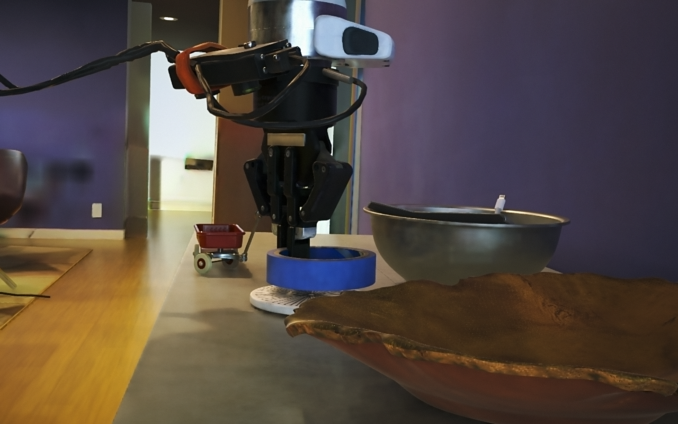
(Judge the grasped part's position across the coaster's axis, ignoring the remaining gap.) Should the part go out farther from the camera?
No
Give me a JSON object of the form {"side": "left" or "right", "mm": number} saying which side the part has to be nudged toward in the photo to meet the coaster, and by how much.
{"side": "left", "mm": 7.5}
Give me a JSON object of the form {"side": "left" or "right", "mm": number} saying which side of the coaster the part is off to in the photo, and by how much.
{"side": "right", "mm": 7.5}
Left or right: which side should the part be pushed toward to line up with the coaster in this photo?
left
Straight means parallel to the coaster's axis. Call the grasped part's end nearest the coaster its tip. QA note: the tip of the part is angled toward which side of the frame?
Right
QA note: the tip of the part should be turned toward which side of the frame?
Left
